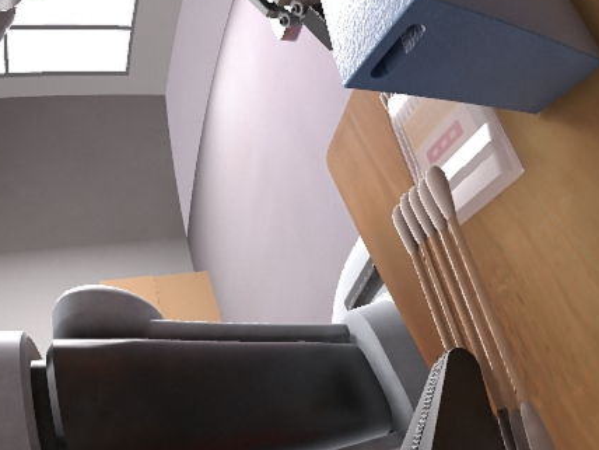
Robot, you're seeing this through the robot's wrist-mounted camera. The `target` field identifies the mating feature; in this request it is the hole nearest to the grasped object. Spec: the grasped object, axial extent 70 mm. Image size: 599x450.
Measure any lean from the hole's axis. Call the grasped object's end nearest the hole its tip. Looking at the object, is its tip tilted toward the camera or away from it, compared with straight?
away
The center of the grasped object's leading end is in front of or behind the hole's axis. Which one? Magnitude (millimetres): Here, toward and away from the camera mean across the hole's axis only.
9.3 mm behind
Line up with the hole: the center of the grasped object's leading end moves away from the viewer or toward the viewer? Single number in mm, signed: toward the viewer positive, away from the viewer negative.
9.3
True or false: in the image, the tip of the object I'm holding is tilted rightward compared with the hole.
False
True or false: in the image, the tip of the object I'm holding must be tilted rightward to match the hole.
True
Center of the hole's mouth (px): (397, 52)
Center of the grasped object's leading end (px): (414, 184)
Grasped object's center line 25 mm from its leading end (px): (450, 279)
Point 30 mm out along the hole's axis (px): (433, 154)
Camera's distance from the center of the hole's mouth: 11.9 cm
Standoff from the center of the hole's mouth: 32.0 mm
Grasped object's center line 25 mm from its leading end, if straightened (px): (447, 282)
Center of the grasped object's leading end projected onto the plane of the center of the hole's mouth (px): (380, 79)
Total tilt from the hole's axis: 6°
